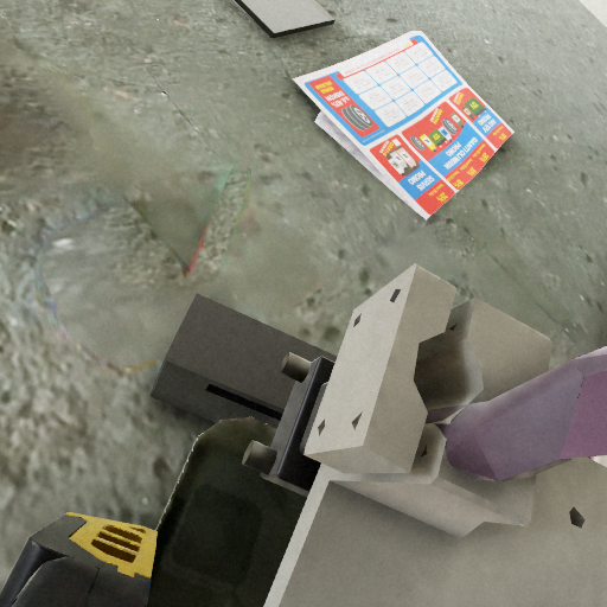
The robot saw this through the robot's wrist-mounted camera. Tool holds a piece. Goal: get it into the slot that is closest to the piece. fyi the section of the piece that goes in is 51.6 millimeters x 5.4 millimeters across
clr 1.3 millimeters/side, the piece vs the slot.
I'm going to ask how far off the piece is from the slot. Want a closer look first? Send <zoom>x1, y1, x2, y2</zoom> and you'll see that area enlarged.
<zoom>50, 247, 410, 607</zoom>
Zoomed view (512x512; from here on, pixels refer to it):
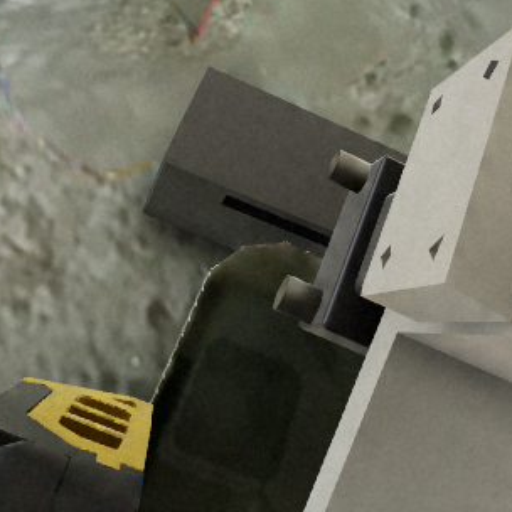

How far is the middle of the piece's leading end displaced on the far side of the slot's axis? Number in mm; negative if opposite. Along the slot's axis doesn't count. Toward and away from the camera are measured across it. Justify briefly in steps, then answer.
Leading end at (321, 259), slot at (309, 234)
Gap along the axis ≈ 6.2 mm
Pushed straight in, it lands at (327, 240)
Its miss has a component of 0.3 px to the far side
Scale that way ≈ 1.3 px/mm
Offset = 0.3 / 1.3 = 0.2 mm
Answer: 0.2
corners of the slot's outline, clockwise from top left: (226, 194), (396, 264), (385, 271), (220, 203)
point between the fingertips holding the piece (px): (252, 473)
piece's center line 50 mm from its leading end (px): (260, 452)
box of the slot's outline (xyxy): [220, 194, 396, 271]
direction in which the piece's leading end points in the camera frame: [0.26, -0.78, 0.57]
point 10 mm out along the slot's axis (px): (299, 266)
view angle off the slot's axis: 68°
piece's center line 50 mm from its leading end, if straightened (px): (265, 454)
